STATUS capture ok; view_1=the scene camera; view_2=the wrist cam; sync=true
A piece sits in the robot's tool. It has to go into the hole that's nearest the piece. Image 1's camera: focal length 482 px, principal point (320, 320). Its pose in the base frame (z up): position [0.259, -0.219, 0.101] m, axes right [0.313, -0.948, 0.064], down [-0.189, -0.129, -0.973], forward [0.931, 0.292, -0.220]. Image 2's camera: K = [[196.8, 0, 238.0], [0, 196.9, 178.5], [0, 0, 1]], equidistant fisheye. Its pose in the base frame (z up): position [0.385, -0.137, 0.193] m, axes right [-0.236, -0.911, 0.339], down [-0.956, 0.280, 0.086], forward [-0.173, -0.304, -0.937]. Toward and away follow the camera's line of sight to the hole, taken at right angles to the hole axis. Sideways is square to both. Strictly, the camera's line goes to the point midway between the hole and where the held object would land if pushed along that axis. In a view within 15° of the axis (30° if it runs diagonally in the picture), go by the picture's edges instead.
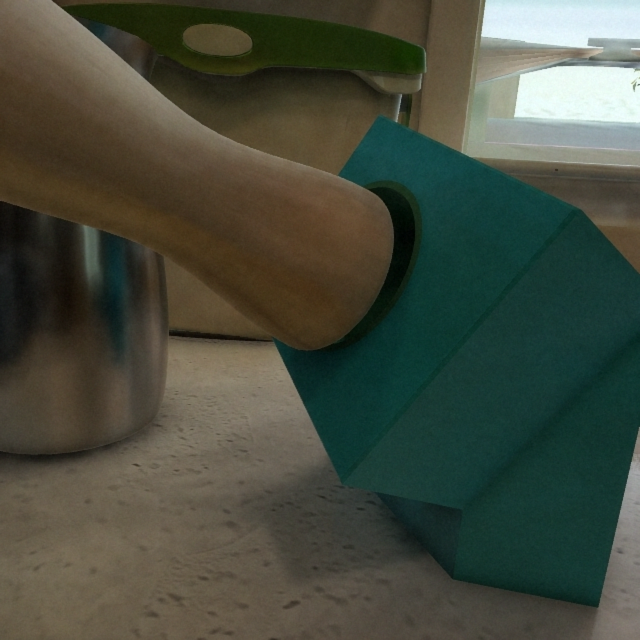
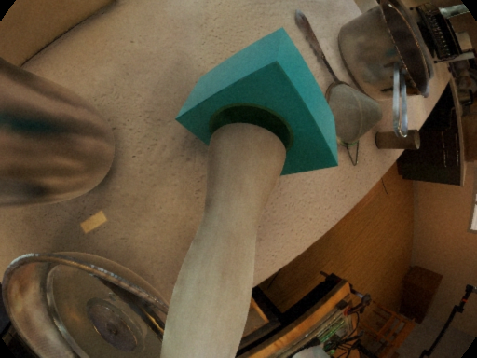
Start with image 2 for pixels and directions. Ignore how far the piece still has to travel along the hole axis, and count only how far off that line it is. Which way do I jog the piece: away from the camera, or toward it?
toward
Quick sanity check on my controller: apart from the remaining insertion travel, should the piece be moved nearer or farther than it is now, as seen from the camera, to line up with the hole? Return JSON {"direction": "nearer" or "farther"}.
{"direction": "nearer"}
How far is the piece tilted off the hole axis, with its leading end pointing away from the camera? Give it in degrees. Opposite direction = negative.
-1
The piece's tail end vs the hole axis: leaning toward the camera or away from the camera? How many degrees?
Away, 1°
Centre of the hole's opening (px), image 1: (347, 263)
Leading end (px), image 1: (334, 273)
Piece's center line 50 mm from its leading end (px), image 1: (159, 179)
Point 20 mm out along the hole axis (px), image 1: (290, 231)
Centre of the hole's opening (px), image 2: (250, 135)
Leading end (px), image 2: (248, 146)
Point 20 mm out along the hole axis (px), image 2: (243, 164)
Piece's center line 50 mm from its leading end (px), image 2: (228, 228)
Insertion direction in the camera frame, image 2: [0.22, -0.87, 0.44]
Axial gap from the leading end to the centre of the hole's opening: 4.1 mm
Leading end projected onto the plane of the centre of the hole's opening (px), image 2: (249, 141)
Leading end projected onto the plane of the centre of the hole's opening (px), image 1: (345, 279)
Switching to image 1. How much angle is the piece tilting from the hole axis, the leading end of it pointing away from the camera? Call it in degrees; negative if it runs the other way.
0
